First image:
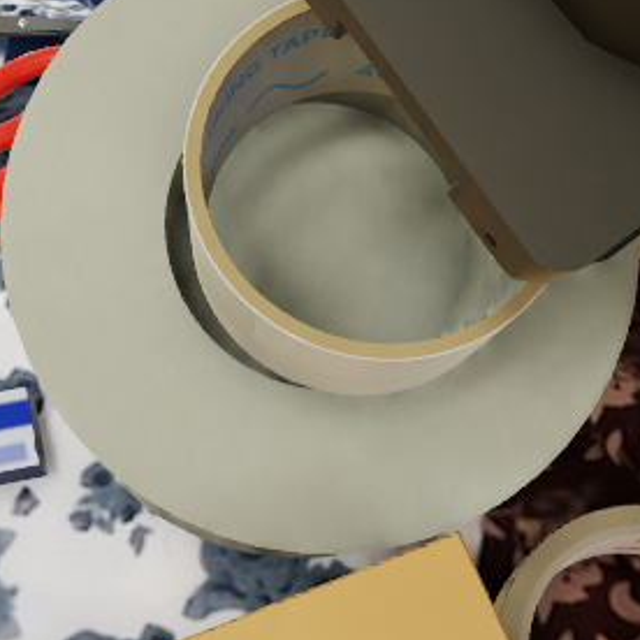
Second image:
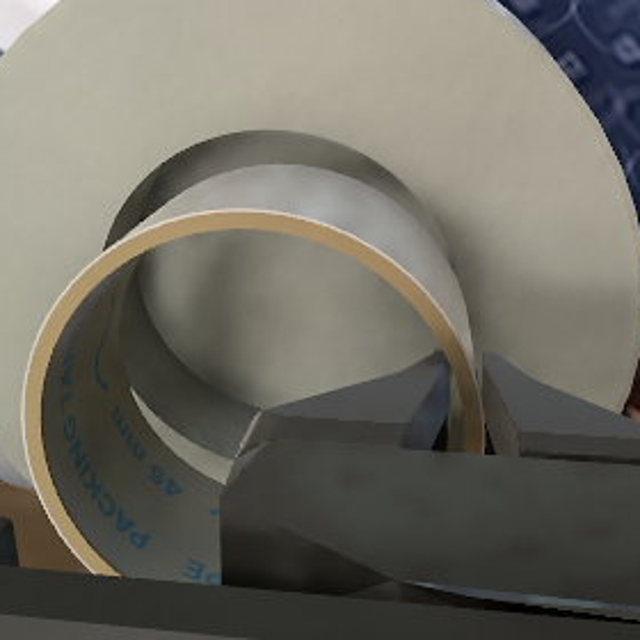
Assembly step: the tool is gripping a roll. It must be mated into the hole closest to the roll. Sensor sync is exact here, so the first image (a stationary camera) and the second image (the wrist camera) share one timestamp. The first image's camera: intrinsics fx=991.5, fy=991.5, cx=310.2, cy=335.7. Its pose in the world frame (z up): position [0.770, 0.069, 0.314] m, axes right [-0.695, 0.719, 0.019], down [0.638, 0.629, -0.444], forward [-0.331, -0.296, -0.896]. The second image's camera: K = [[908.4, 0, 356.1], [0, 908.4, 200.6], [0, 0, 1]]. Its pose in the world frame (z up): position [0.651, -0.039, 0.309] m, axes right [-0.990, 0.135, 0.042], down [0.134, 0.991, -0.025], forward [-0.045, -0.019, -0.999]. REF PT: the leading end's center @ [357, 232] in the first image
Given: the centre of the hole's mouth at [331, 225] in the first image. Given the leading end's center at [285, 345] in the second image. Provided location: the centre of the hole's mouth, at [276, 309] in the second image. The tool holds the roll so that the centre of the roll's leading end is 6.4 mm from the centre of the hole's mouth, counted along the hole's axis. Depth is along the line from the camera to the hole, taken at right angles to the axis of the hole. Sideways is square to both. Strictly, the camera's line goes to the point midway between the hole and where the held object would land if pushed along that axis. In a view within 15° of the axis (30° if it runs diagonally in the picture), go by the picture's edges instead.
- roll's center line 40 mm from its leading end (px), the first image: [380, 173]
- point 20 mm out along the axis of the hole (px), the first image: [341, 206]
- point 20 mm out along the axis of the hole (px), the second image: [259, 347]
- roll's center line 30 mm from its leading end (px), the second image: [263, 401]
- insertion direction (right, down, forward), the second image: [0.10, -0.29, 0.95]
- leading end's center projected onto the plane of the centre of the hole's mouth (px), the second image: [290, 333]
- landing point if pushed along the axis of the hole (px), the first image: [353, 237]
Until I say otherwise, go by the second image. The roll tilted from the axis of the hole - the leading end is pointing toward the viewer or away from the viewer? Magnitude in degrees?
away, 5°
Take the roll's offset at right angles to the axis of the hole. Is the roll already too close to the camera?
No
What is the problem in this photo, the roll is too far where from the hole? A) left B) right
B
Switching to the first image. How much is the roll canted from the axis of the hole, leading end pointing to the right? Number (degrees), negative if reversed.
4
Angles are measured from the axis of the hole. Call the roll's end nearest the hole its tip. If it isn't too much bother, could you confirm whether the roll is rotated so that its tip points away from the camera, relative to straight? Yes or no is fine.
No
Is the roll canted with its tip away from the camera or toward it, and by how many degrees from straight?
Tip toward the camera, 4°
